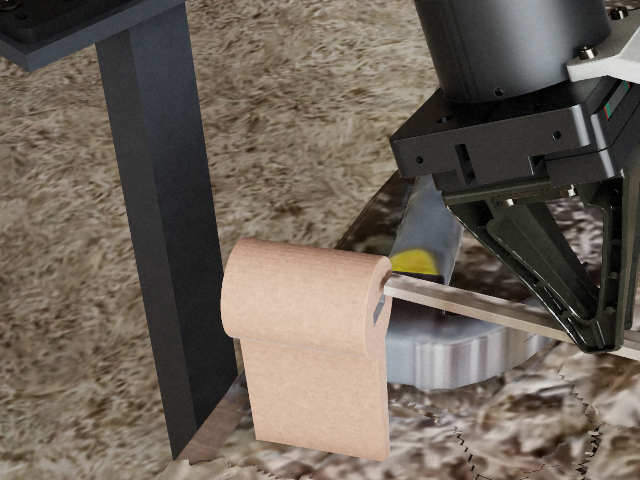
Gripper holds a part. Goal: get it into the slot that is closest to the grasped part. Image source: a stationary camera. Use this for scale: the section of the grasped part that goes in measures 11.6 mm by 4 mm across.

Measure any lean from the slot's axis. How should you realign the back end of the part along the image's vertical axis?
Tilt it up

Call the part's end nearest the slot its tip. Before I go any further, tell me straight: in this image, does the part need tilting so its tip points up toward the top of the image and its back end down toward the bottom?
No

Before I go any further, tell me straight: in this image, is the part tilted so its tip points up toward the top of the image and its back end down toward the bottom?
Yes

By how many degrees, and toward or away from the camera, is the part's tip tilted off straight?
3 degrees, away from the camera.

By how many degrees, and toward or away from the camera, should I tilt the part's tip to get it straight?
3 degrees, toward the camera.

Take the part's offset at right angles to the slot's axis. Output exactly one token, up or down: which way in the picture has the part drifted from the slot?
up

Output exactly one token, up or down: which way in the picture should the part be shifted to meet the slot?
down

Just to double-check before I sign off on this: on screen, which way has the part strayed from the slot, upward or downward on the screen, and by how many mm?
Upward, 9.2 mm

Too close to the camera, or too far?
Too close.
